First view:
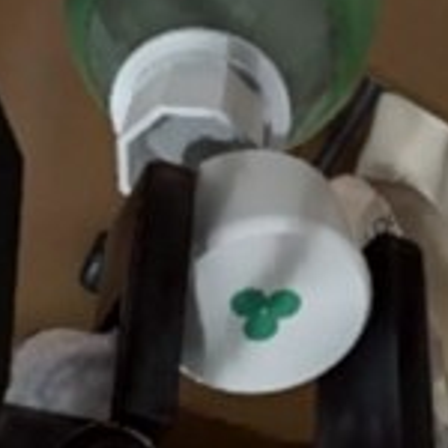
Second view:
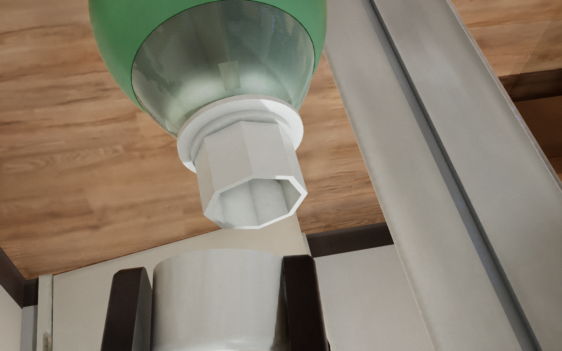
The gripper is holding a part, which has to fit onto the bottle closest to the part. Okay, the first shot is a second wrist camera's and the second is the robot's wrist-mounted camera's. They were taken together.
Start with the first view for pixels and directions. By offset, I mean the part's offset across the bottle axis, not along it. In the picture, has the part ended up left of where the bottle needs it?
No
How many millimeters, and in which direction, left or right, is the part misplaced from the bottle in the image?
10 mm, right
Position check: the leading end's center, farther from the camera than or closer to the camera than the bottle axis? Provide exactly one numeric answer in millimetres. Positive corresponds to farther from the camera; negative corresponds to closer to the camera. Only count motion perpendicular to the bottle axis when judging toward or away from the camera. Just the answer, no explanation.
1
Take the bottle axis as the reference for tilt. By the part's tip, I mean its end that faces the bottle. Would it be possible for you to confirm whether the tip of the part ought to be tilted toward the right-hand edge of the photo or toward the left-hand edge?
It ought to be tilted toward the right-hand edge.
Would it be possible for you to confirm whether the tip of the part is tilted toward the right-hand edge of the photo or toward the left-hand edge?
It is tilted toward the left-hand edge.
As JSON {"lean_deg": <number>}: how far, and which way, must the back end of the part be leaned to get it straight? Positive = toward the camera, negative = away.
{"lean_deg": -4}
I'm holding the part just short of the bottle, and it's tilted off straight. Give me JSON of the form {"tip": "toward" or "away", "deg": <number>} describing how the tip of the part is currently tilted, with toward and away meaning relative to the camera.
{"tip": "away", "deg": 4}
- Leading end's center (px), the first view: (247, 236)
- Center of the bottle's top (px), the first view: (188, 169)
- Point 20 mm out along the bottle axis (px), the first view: (174, 245)
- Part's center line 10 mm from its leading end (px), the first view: (257, 276)
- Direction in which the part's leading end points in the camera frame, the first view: [-0.16, -0.52, 0.84]
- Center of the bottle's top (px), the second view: (256, 204)
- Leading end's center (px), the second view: (222, 271)
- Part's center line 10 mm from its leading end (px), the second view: (223, 317)
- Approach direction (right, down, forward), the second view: [-0.21, -0.81, 0.54]
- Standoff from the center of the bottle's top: 14 mm
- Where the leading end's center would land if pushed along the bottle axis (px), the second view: (213, 217)
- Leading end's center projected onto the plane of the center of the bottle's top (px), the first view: (251, 184)
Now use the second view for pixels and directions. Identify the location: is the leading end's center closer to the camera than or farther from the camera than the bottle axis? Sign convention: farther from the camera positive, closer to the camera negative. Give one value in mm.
2
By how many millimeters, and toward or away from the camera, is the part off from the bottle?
2 mm away from the camera.
